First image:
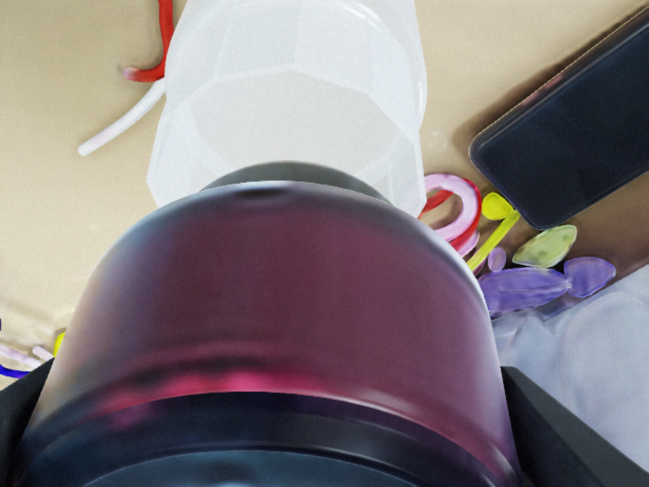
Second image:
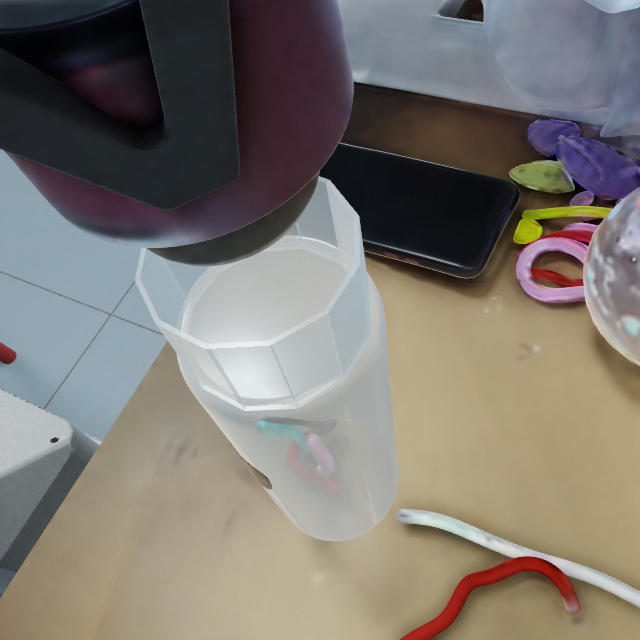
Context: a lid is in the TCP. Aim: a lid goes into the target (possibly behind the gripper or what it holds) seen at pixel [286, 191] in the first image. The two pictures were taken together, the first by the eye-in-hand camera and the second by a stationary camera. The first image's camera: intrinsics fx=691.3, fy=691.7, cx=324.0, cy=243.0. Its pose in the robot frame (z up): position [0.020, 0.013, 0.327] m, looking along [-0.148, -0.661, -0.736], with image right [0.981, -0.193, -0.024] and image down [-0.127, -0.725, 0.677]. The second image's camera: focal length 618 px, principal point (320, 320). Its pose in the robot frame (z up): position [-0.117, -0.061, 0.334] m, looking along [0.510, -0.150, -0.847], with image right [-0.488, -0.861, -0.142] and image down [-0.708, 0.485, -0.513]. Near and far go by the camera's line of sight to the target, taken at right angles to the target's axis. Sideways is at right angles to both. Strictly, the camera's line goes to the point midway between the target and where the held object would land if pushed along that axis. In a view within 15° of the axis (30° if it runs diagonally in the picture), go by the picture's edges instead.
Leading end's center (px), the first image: (295, 253)
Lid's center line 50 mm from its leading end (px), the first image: (275, 473)
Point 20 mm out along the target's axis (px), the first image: (280, 253)
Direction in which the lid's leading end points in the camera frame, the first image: [0.02, -0.63, 0.78]
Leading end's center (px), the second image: (226, 190)
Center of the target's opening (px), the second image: (247, 248)
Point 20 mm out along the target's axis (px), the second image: (227, 197)
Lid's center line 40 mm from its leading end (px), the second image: (156, 48)
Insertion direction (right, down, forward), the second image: [0.14, 0.51, 0.85]
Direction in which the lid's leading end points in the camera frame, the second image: [0.20, 0.49, 0.85]
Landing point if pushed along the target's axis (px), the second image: (246, 240)
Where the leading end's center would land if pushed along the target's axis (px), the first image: (299, 193)
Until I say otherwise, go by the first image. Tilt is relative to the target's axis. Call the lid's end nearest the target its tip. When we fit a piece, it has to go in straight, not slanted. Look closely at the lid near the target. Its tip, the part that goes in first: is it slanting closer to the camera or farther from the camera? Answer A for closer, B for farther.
B
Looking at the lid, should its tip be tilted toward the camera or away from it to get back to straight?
toward
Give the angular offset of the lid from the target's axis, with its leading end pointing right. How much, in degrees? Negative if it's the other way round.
0
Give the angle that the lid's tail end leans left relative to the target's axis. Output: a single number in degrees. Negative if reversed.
0
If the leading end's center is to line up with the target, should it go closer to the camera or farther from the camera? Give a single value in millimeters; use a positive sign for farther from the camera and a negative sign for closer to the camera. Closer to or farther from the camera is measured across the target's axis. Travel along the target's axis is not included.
-0.1
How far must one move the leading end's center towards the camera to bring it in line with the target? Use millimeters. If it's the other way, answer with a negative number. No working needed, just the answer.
+0.1
